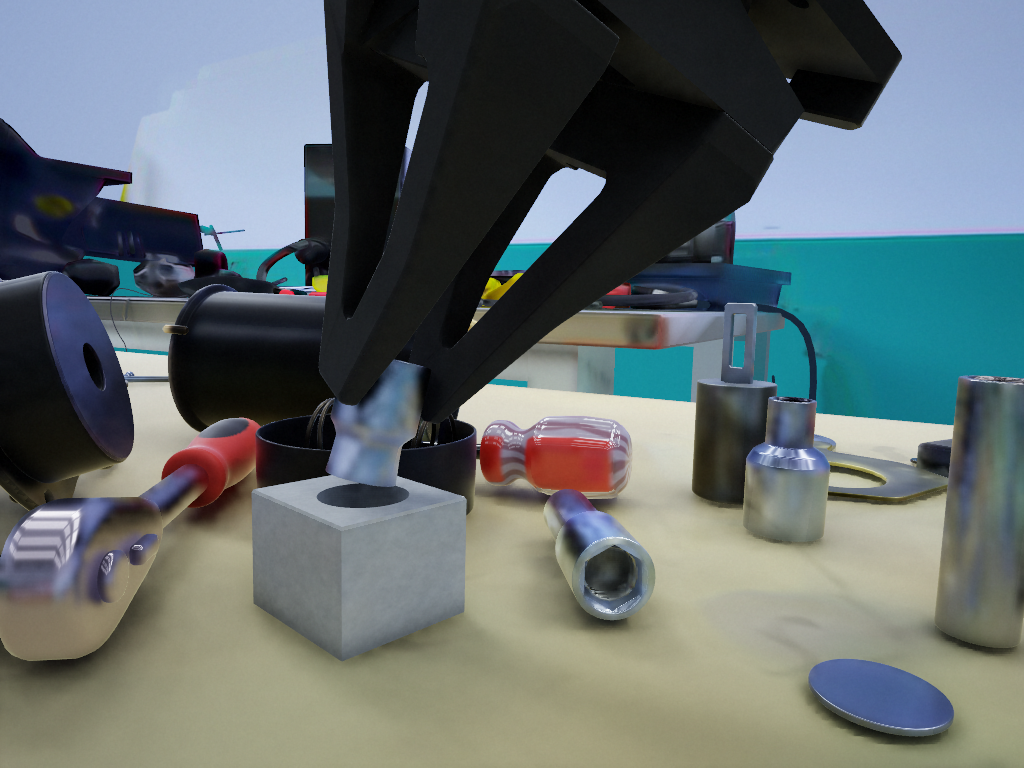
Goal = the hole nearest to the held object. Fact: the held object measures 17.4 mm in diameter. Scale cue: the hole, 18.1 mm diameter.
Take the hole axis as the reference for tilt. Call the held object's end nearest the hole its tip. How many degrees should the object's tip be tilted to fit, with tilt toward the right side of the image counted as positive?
14°

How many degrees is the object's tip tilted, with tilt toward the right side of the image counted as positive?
-14°

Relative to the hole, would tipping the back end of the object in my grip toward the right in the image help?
No

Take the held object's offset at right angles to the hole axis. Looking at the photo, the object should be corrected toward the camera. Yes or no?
Yes

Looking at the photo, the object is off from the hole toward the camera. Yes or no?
No

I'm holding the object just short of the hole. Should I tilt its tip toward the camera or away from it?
Away from the camera.
